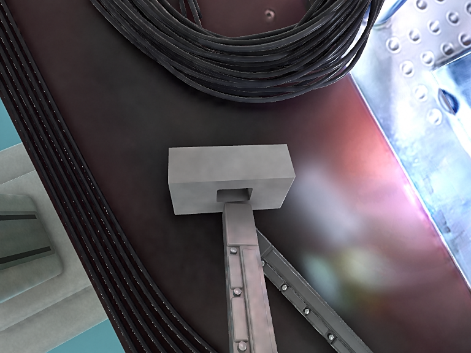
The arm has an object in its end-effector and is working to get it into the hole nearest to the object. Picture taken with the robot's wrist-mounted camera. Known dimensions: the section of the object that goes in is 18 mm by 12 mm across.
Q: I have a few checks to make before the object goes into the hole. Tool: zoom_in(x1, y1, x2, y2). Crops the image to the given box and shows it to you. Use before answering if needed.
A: zoom_in(150, 150, 320, 320)
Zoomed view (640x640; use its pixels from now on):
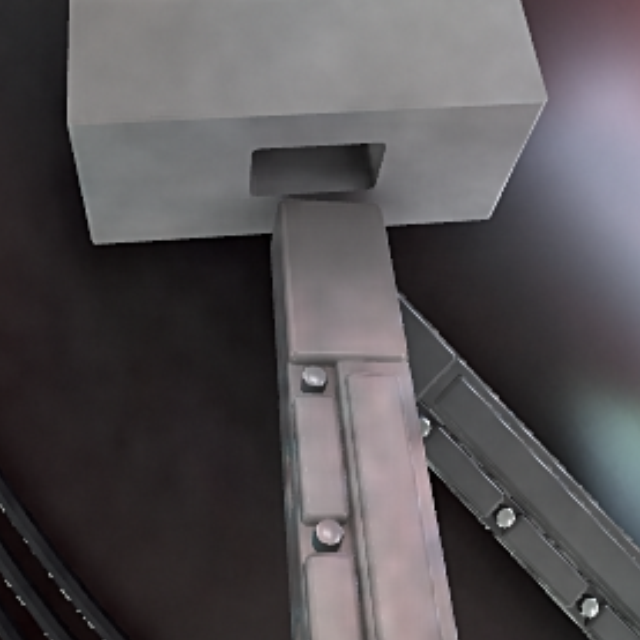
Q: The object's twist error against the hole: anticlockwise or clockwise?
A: The twist error is clockwise.
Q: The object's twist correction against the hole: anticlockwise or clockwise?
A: The twist correction is anticlockwise.
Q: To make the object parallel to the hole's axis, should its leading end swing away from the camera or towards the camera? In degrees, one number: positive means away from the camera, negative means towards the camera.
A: -18.0
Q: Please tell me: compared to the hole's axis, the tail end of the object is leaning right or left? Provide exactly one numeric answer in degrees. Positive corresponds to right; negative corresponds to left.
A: -0.6
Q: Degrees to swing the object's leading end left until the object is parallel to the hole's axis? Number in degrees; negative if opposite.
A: 0.6
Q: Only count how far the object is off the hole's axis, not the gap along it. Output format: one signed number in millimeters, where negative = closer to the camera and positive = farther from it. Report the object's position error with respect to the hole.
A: 13
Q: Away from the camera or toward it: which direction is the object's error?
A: Away from the camera.
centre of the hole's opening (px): (316, 170)
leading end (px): (325, 223)
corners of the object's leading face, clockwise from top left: (277, 195), (382, 200), (370, 249), (269, 245)
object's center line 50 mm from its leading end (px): (356, 489)
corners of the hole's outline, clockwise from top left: (251, 149), (387, 142), (374, 189), (248, 196)
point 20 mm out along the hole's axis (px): (330, 283)
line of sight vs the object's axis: 45.8°
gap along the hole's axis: 3 mm
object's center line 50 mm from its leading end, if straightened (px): (365, 530)
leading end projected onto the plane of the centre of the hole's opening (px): (323, 206)
